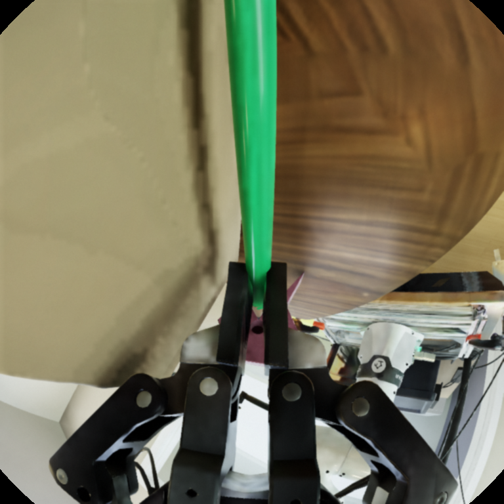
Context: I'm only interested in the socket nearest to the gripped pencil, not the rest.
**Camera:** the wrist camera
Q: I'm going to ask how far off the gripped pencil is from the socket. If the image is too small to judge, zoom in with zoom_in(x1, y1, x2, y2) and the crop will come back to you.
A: zoom_in(200, 280, 300, 380)
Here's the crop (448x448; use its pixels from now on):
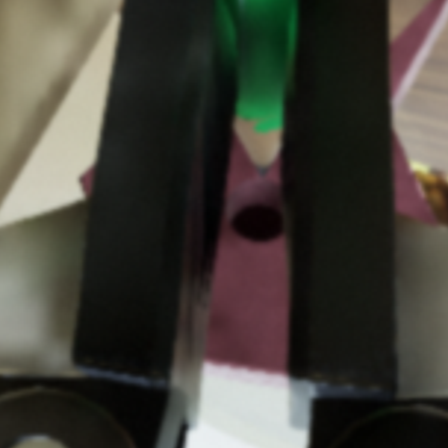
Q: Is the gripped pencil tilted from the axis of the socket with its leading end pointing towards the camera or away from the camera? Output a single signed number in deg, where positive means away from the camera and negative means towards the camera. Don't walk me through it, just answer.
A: -5
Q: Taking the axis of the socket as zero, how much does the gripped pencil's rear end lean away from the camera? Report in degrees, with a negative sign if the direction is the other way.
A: 5
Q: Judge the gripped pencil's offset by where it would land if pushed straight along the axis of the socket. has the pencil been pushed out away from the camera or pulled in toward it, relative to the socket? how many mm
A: pushed out away from the camera, 2 mm
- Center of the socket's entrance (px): (259, 209)
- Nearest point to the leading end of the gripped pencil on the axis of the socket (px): (259, 190)
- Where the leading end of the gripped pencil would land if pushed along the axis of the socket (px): (262, 195)
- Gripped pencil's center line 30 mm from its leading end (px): (260, 55)
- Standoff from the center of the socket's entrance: 9 mm
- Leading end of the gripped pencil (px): (262, 175)
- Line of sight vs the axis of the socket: 15 deg
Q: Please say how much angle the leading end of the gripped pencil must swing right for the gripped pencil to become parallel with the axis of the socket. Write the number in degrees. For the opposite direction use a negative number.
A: -1
